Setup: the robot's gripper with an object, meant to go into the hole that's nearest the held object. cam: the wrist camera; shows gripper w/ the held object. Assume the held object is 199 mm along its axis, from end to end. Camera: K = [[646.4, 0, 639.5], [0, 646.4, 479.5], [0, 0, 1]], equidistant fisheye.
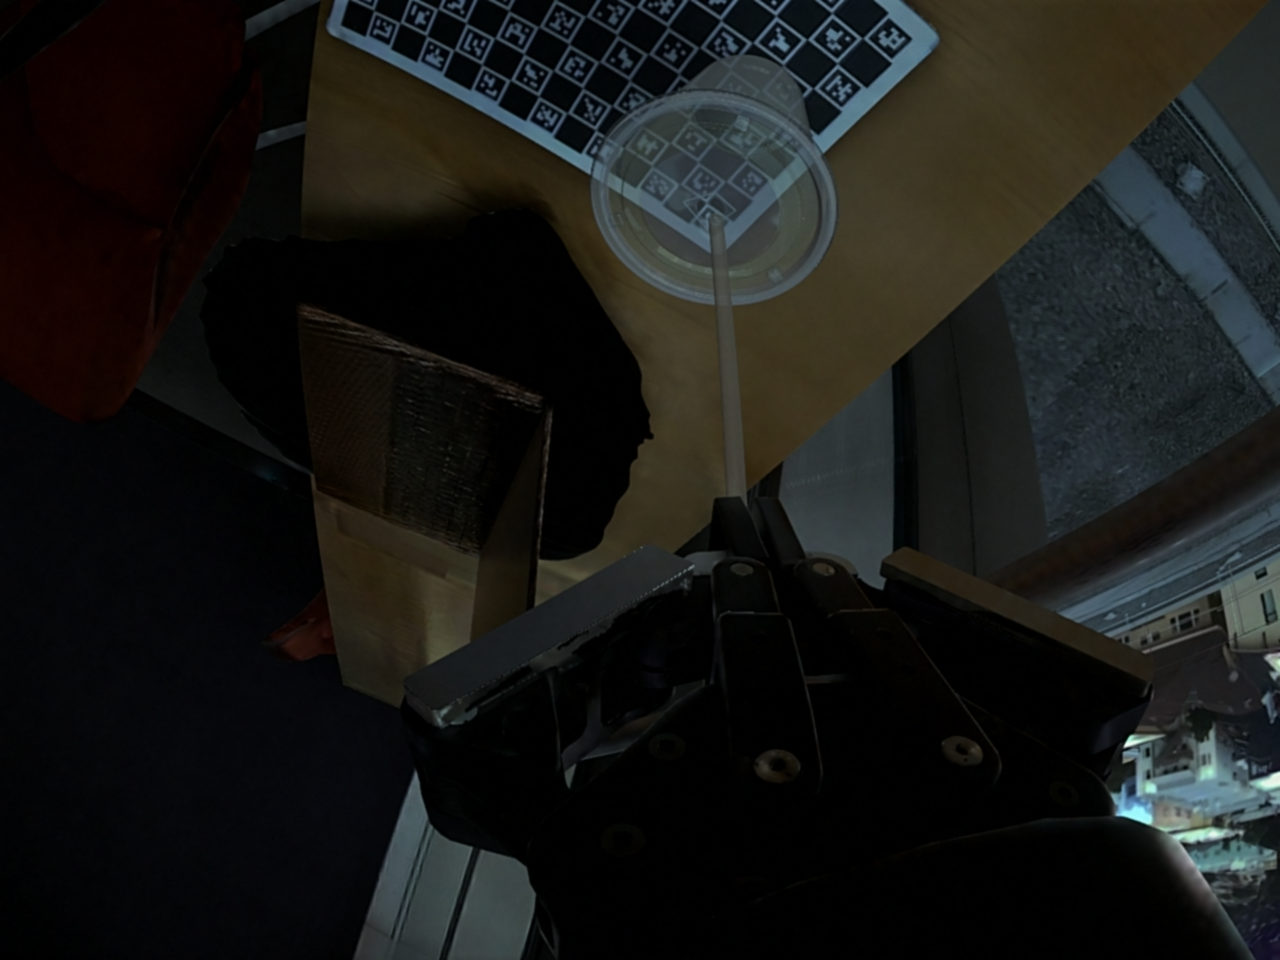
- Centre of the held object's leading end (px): (715, 218)
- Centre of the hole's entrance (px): (707, 211)
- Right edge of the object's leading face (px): (723, 220)
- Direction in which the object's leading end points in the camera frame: [0.02, -0.88, 0.47]
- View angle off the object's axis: 39°
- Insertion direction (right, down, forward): [0.23, -0.80, 0.56]
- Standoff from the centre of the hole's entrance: 3 mm
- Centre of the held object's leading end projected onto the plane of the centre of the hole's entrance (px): (716, 215)
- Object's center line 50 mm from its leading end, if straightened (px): (694, 292)
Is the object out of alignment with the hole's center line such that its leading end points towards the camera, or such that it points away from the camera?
Towards
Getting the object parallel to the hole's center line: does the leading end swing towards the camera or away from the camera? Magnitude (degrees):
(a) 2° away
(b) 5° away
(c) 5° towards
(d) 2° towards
b
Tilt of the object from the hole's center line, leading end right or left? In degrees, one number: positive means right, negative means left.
-13
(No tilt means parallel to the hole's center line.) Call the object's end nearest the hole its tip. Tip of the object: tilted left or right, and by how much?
Left by 13°
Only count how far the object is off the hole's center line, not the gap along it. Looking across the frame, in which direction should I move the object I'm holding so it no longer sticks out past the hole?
To the left.
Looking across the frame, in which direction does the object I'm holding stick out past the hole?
To the right.
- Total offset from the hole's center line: 4 mm
